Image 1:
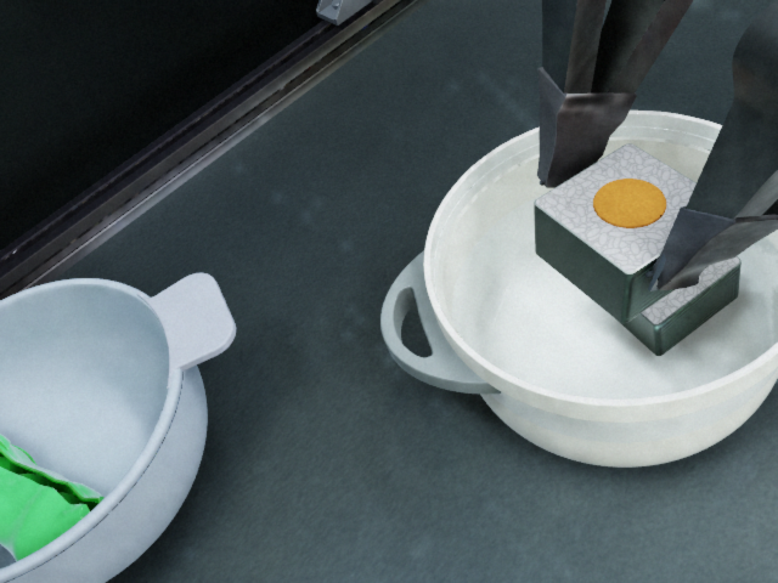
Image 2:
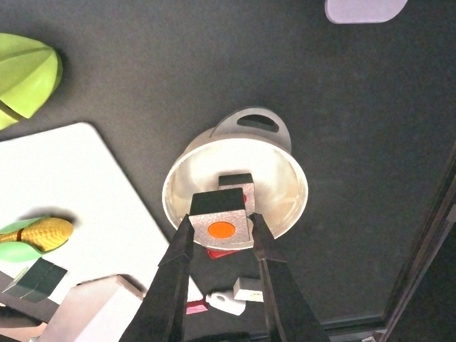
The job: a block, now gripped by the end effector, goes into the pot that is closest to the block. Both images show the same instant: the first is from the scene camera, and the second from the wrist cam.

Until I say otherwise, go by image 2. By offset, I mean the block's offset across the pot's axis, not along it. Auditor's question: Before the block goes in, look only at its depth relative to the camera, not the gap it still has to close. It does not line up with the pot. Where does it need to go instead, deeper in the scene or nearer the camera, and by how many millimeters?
Deeper in the scene, 4 mm

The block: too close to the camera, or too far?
Too close

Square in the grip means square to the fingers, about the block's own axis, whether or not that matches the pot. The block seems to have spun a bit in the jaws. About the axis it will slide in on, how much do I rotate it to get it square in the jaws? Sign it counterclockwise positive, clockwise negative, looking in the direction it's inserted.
-8.0°

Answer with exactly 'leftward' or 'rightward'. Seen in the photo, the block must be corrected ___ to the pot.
rightward

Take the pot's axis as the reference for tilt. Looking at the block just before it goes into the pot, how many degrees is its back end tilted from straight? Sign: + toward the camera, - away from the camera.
-5.8°
